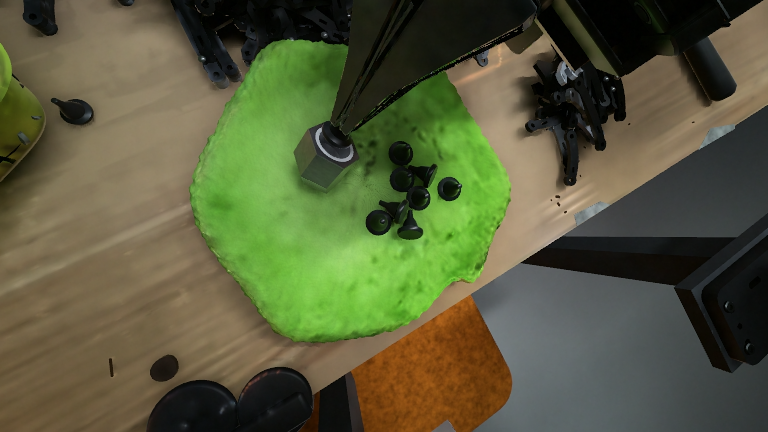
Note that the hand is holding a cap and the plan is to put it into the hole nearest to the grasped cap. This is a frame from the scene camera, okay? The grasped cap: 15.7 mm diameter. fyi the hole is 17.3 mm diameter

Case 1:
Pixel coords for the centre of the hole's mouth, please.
(335, 143)
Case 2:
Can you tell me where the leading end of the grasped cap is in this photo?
(335, 137)
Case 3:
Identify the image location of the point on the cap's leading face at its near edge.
(329, 144)
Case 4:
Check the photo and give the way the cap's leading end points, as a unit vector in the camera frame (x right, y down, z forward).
[-0.62, 0.50, 0.61]
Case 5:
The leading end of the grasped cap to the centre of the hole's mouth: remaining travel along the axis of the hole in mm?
2.8 mm
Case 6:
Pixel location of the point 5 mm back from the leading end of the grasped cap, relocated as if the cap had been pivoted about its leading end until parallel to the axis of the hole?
(340, 130)
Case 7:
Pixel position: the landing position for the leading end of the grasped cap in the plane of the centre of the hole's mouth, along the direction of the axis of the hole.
(332, 140)
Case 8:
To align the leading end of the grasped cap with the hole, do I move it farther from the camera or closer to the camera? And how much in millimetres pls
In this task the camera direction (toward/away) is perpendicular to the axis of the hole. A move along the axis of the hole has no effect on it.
closer, 0.5 mm
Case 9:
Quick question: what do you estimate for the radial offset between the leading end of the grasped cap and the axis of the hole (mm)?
2.0 mm
